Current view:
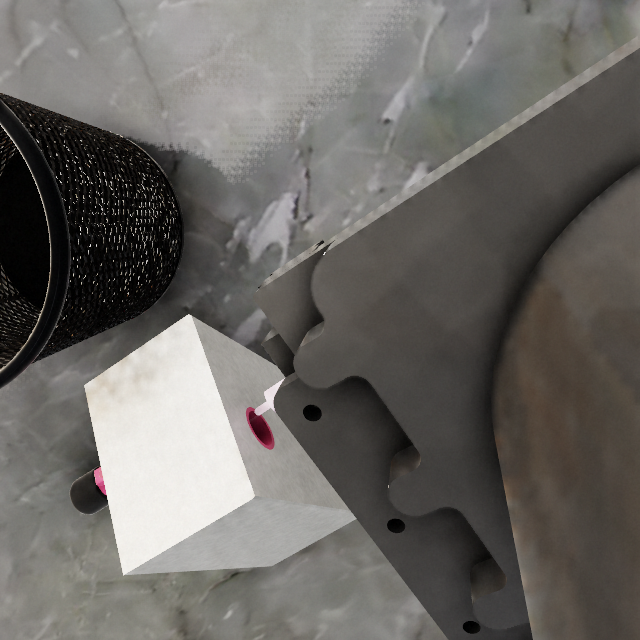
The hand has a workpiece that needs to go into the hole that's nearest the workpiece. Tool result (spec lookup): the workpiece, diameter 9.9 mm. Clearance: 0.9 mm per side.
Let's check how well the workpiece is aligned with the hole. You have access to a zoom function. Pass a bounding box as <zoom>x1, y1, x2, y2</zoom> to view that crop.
<zoom>170, 330, 290, 450</zoom>
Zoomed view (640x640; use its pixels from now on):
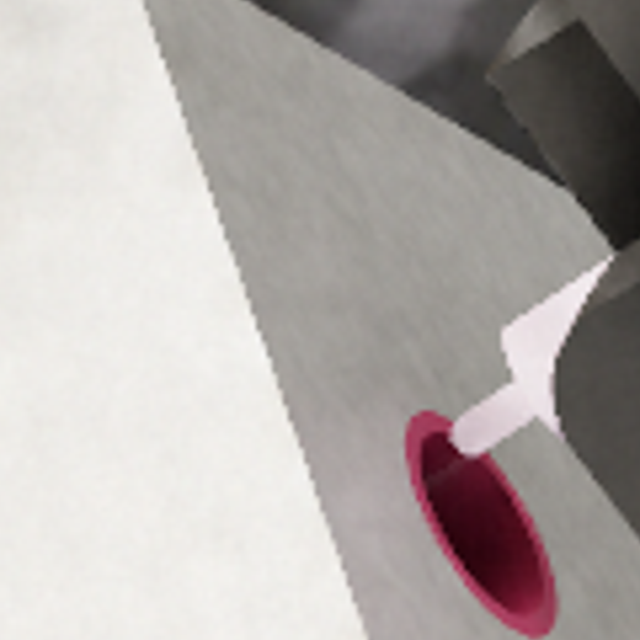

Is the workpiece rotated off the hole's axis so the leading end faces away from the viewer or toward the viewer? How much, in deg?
toward, 2.5°

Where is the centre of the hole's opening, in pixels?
(482, 523)

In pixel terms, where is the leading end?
(455, 445)

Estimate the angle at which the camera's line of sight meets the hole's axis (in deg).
68.8°

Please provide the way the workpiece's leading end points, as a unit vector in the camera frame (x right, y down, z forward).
[-0.82, 0.55, 0.13]

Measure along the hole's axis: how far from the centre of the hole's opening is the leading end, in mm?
1.2 mm

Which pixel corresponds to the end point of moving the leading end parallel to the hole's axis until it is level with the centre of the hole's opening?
(437, 455)
